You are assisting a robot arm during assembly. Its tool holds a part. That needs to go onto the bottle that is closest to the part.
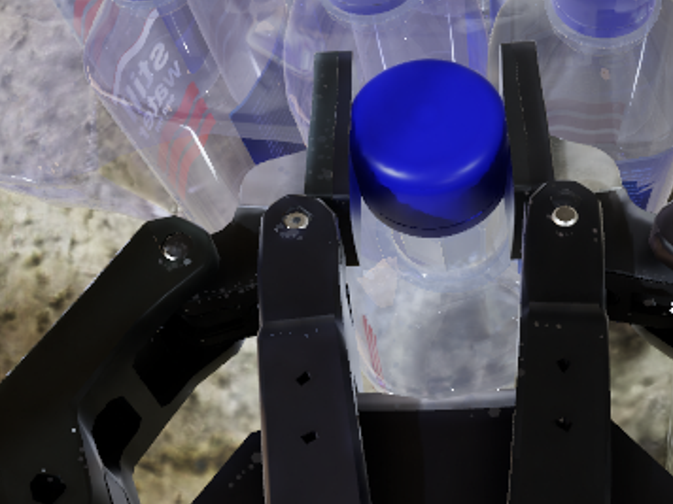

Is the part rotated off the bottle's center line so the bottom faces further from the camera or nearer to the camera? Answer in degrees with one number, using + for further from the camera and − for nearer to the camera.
-5

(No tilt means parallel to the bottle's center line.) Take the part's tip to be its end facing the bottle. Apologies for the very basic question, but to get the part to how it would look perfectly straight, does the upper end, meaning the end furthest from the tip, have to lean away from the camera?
No

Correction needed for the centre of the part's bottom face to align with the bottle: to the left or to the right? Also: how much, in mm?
Right, 1.7 mm

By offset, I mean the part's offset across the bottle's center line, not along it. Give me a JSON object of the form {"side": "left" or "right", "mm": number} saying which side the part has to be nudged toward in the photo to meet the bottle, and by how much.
{"side": "right", "mm": 1.7}
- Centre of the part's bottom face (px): (433, 172)
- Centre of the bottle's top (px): (444, 190)
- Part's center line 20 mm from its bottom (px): (425, 115)
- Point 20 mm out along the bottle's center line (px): (438, 146)
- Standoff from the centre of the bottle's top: 8.9 mm
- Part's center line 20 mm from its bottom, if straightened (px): (425, 124)
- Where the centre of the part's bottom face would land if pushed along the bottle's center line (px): (436, 191)
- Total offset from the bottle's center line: 1.7 mm
